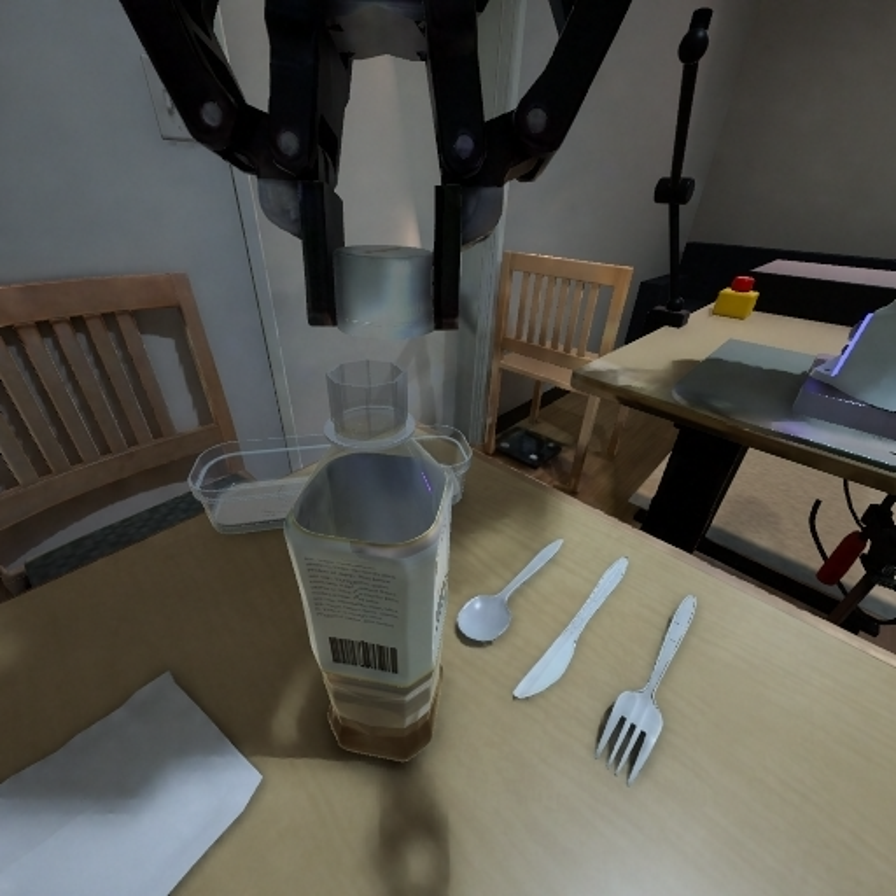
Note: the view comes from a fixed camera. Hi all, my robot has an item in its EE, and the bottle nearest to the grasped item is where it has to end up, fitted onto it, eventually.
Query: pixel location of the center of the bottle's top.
(367, 371)

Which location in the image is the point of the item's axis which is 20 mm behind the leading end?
(385, 256)

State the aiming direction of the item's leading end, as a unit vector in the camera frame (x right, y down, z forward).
[-0.04, 0.85, 0.53]

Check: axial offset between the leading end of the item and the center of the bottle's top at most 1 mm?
No

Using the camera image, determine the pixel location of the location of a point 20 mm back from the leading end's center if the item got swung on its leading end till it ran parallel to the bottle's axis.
(385, 256)

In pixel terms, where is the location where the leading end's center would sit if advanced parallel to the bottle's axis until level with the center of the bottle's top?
(389, 368)

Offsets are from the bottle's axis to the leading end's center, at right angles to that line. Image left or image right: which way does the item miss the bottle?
Image right

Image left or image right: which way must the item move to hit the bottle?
Image left

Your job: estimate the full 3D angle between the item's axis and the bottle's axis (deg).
1°
